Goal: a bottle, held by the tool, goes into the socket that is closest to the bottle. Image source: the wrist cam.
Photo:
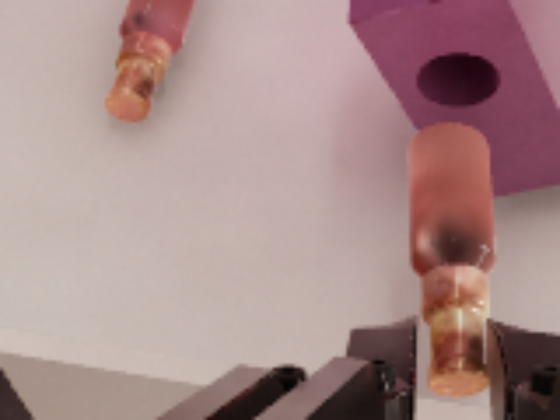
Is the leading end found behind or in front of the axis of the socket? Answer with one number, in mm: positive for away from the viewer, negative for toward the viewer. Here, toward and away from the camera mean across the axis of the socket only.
6.7
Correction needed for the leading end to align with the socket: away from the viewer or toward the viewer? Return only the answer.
toward
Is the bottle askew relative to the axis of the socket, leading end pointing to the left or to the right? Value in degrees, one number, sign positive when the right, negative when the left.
-1
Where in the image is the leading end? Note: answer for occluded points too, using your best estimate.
(447, 143)
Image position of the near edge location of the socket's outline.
(457, 53)
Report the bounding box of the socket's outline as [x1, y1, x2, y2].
[416, 53, 499, 107]
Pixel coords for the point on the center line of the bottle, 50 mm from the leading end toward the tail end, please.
(456, 343)
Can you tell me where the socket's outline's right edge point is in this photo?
(500, 79)
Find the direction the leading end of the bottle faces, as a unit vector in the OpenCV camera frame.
[-0.03, -0.77, 0.64]
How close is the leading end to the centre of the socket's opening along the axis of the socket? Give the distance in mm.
13.3 mm
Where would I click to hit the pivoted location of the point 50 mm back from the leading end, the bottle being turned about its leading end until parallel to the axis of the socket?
(451, 341)
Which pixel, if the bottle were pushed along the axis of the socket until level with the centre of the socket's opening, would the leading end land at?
(447, 98)
